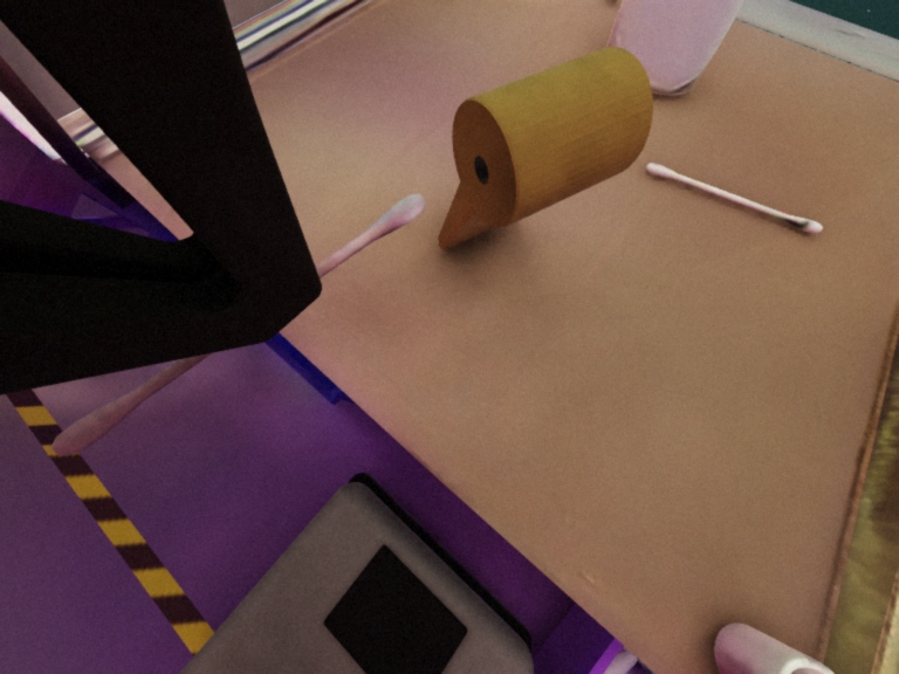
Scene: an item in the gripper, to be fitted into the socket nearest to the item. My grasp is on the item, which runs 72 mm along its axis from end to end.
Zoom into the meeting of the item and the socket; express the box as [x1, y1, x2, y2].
[220, 0, 580, 360]
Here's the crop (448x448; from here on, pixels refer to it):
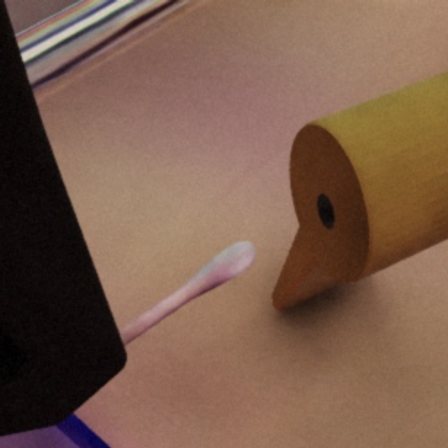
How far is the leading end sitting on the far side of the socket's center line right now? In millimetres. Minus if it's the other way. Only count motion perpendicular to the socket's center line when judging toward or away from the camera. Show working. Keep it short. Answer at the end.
Leading end at (254,246), socket at (325,211)
Gap along the axis ≈ 17.6 mm
Pushed straight in, it lands at (349,206)
Its miss has a component of 24.8 px towards the camera
Scale that way ≈ 2.87 px/mm
Offset = 24.8 / 2.87 = 8.6 mm
Answer: -8.6
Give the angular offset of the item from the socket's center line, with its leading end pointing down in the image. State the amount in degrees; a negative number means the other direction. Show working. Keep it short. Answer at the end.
Leading end at (254,246)
20 mm back along its center line: (147,321)
If it were straight, that would be at (132,298)
The difference has a component of 26.3 px down in the image
At about 7.38 px/mm, that's 26.3 / 7.38 = 3.6 mm
Its rear end leans asin(3.6 / 20) = 10° that way, so its leading end points up in the image
Answer: -10
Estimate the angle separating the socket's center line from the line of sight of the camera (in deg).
63 degrees
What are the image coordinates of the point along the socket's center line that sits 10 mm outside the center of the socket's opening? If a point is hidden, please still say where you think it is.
(277,232)
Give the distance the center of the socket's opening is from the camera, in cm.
8.2 cm
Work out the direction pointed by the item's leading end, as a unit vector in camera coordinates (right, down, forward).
[0.77, -0.61, 0.16]
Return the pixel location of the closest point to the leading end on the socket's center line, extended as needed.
(239,248)
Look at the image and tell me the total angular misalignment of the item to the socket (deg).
11 degrees
